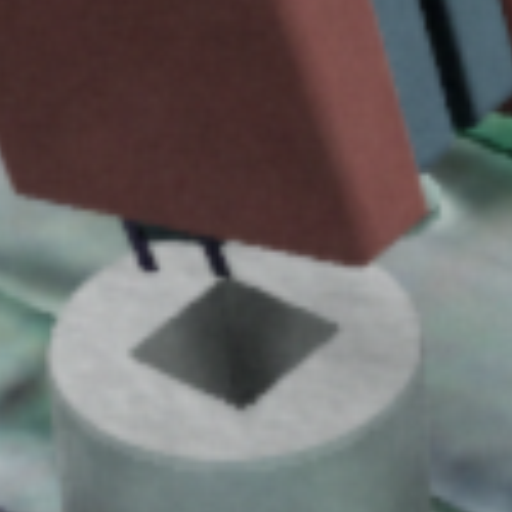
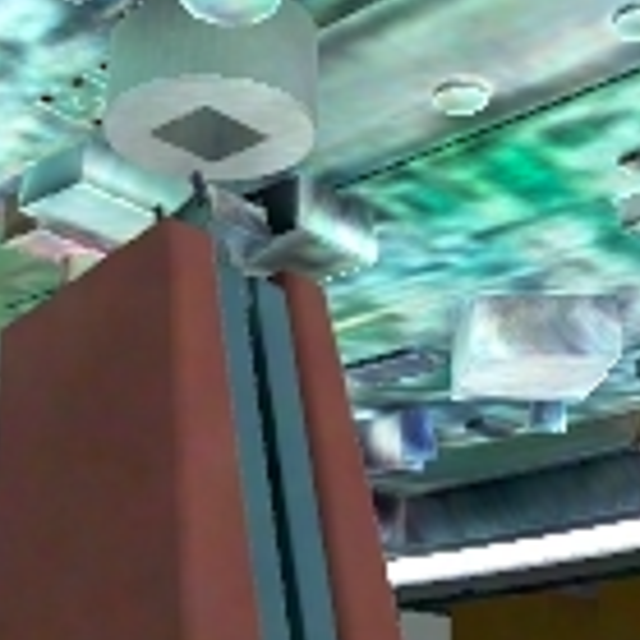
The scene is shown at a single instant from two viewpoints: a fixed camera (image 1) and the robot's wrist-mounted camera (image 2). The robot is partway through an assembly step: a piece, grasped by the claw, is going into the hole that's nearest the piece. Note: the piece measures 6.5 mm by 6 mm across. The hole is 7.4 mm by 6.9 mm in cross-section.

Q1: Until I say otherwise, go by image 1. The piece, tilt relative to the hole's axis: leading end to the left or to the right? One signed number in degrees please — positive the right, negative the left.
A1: 16
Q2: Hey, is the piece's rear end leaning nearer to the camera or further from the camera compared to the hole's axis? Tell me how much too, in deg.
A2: 12 degrees further
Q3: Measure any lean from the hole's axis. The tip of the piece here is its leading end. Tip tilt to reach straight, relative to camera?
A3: 12° away from the camera.
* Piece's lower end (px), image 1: (229, 237)
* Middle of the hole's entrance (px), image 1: (234, 341)
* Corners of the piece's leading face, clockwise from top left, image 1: (142, 272), (231, 197), (317, 201), (227, 278)
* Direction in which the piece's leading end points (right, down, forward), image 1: [0.38, 0.87, 0.33]
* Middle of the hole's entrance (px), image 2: (209, 135)
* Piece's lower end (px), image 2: (206, 203)
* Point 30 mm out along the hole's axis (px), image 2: (194, 508)
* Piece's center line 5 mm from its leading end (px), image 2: (217, 253)
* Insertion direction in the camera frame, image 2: [0.02, -0.84, 0.54]
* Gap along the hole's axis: 5.9 mm
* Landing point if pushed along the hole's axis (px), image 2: (209, 136)
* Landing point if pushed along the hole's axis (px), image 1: (236, 341)
